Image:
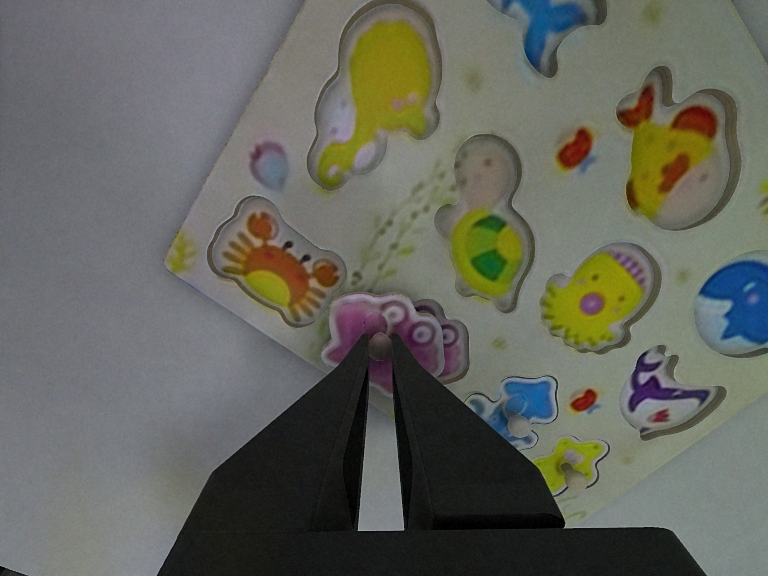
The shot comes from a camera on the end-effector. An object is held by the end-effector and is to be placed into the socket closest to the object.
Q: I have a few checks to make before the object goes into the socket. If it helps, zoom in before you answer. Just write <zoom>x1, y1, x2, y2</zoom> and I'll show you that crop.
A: <zoom>230, 180, 520, 470</zoom>
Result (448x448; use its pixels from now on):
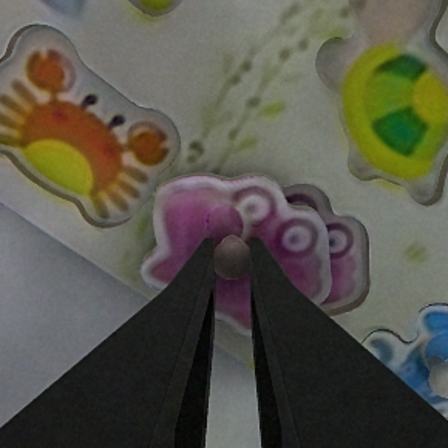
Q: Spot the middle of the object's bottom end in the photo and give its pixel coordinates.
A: (238, 249)
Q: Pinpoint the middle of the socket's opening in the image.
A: (284, 258)
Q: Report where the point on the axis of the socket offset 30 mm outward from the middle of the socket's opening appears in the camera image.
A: (300, 318)
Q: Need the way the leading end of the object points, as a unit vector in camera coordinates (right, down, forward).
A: [-0.03, -0.29, 0.96]
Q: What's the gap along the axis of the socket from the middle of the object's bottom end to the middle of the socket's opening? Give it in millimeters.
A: 3 mm
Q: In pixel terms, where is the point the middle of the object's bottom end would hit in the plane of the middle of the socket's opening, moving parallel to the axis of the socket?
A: (238, 244)
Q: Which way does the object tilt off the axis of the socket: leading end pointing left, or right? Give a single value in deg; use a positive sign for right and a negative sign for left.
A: 0
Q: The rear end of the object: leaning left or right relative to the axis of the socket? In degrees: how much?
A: 0°
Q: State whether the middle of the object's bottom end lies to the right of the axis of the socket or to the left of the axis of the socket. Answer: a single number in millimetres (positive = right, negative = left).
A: -15
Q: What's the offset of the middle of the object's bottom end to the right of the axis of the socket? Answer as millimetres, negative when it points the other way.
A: -15
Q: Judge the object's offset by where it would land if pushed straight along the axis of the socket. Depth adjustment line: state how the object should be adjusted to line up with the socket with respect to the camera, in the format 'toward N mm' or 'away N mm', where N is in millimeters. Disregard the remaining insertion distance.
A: away 8 mm
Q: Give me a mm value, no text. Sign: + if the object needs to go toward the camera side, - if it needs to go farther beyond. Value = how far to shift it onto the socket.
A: -8
